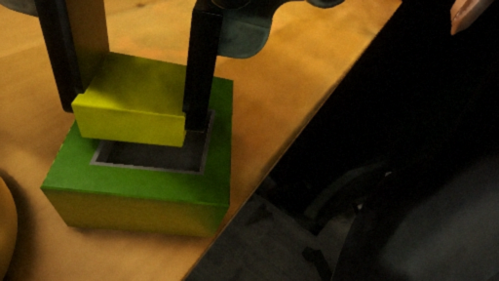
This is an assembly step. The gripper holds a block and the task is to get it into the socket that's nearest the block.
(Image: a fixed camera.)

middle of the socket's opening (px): [161, 133]
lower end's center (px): [146, 116]
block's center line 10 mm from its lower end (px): [145, 93]
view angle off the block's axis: 45 degrees
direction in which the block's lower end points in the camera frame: [-0.24, 0.65, 0.73]
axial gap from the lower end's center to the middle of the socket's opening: 4 mm
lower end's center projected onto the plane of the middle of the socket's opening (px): [146, 124]
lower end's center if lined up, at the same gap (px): [161, 125]
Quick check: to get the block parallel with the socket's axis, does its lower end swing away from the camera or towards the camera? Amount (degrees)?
away, 5 degrees
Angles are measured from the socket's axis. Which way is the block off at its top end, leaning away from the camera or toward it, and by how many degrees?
Away from the camera, 5°
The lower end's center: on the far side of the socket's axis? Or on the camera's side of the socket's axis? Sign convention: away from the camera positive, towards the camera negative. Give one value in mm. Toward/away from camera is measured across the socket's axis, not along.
4
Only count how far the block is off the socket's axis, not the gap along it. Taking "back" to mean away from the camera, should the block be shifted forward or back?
forward
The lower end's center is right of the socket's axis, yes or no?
no
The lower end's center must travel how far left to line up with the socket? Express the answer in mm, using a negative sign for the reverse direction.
-5
